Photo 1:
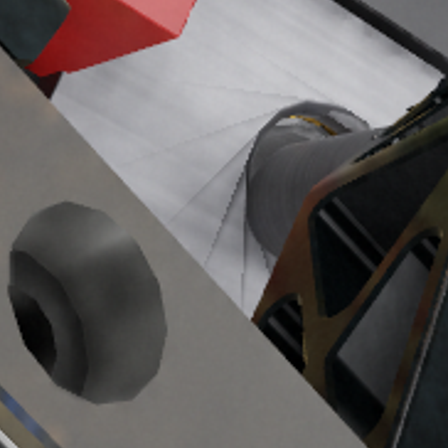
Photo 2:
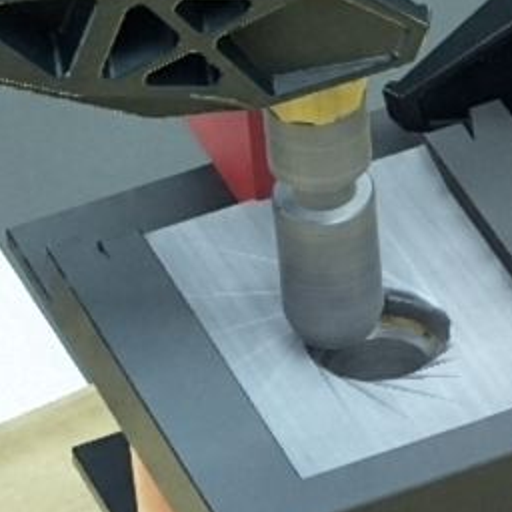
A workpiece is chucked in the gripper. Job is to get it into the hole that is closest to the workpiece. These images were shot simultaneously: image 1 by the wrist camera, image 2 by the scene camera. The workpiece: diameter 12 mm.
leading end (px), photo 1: (287, 207)
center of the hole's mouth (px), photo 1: (320, 186)
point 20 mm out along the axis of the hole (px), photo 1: (440, 167)
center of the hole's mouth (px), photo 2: (376, 332)
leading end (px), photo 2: (335, 322)
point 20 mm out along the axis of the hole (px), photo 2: (364, 200)
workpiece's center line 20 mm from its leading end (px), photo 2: (323, 191)
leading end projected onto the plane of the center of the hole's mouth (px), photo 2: (335, 328)
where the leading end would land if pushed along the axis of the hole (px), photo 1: (283, 207)
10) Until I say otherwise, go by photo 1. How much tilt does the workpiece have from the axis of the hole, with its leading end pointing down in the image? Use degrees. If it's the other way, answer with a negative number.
0
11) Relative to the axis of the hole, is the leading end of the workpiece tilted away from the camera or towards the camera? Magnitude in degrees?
0°
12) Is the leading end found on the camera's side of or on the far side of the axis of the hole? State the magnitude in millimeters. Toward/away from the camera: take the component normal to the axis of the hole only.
4.7 mm to the camera's side
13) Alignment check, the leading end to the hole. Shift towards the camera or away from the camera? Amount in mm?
4.7 mm away
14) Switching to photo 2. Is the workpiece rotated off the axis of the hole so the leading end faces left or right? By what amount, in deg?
0°
